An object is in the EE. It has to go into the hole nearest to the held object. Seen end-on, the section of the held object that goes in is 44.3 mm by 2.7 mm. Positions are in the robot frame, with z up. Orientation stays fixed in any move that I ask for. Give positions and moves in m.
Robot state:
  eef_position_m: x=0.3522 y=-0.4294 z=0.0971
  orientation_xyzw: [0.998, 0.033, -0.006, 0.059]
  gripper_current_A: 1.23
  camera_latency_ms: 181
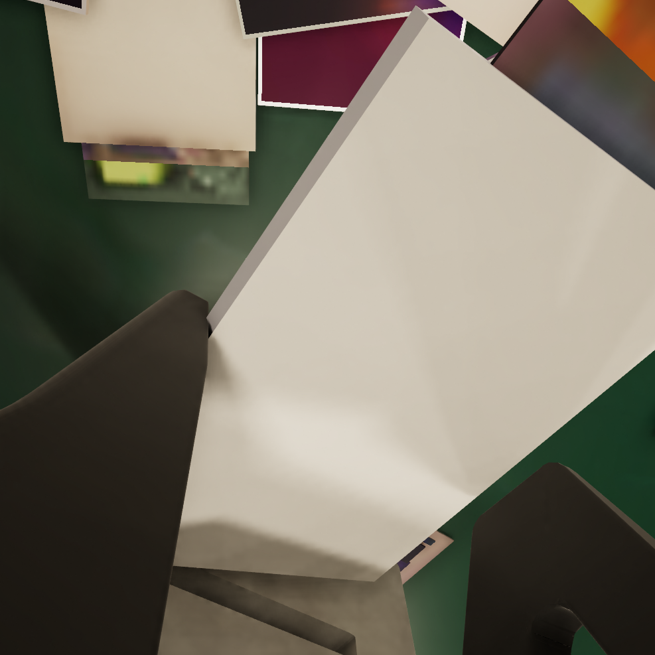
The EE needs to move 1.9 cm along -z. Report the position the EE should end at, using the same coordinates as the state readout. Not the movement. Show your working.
Now at x=0.3522 y=-0.4294 z=0.0971
Move by x=0.0000 y=0.0000 z=-0.0190
x: 0.3522 + 0.0000 = 0.3522
y: -0.4294 + 0.0000 = -0.4294
z: 0.0971 - 0.0190 = 0.0781
So: x=0.3522 y=-0.4294 z=0.0781
